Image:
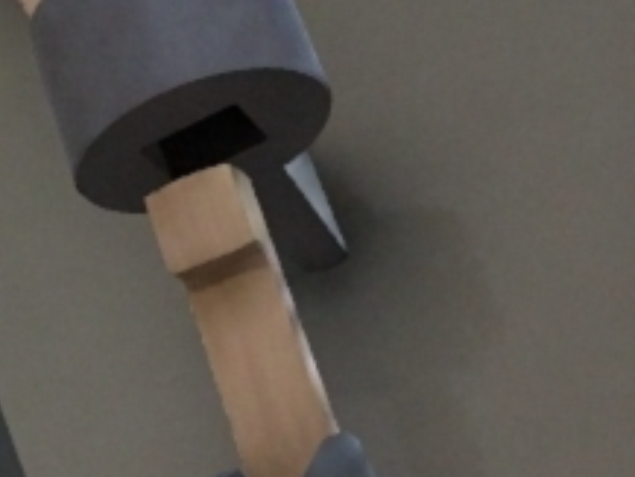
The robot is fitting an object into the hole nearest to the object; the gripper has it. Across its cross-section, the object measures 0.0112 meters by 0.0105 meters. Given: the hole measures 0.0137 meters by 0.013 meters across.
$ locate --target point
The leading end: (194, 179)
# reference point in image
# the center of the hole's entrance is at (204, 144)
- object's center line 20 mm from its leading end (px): (246, 331)
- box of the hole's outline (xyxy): [137, 102, 269, 184]
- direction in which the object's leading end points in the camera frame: [-0.28, -0.89, 0.36]

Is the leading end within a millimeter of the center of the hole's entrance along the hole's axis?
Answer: no
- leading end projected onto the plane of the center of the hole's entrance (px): (179, 138)

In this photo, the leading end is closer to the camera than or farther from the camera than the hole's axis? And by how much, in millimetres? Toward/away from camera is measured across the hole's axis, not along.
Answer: 3.9 mm closer

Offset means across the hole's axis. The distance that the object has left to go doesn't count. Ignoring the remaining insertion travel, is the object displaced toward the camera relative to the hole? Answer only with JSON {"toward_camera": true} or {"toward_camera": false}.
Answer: {"toward_camera": true}

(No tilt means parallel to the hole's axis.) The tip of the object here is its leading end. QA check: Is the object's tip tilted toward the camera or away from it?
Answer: The tip is tilted 7° toward the camera.

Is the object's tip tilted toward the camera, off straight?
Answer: Yes.
